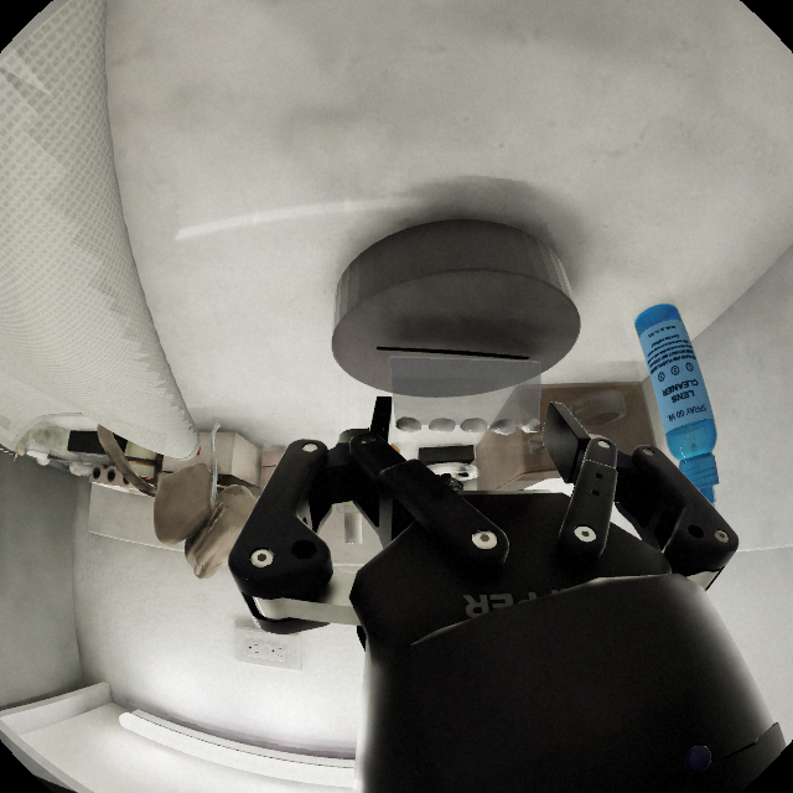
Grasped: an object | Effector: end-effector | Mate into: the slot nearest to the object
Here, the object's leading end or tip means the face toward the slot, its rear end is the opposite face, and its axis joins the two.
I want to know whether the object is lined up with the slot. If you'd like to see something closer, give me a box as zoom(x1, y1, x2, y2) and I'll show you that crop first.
zoom(270, 250, 580, 560)
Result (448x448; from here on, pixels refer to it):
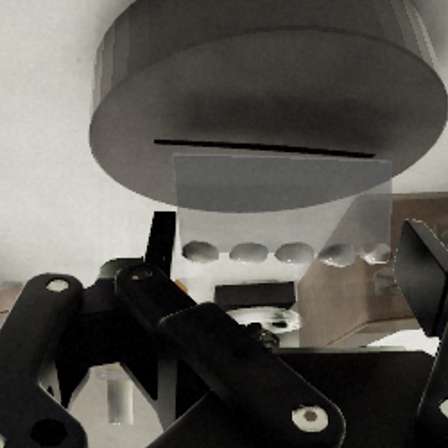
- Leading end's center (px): (289, 156)
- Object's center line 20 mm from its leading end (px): (294, 217)
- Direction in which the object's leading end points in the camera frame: [-0.02, -0.97, 0.23]
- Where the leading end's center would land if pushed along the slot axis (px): (288, 145)
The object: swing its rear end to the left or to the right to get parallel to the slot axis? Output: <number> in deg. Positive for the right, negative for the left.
2
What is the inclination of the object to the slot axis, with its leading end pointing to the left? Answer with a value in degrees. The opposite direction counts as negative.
-2
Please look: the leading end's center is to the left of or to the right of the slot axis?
Right
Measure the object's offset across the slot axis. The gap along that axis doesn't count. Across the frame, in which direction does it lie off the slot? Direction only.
right
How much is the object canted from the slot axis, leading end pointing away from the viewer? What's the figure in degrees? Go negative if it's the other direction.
-8
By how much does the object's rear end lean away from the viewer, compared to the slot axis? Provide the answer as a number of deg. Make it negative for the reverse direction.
8
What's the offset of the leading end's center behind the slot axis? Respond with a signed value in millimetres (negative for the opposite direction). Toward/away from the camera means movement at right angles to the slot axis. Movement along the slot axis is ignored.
0
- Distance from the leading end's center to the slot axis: 5 mm
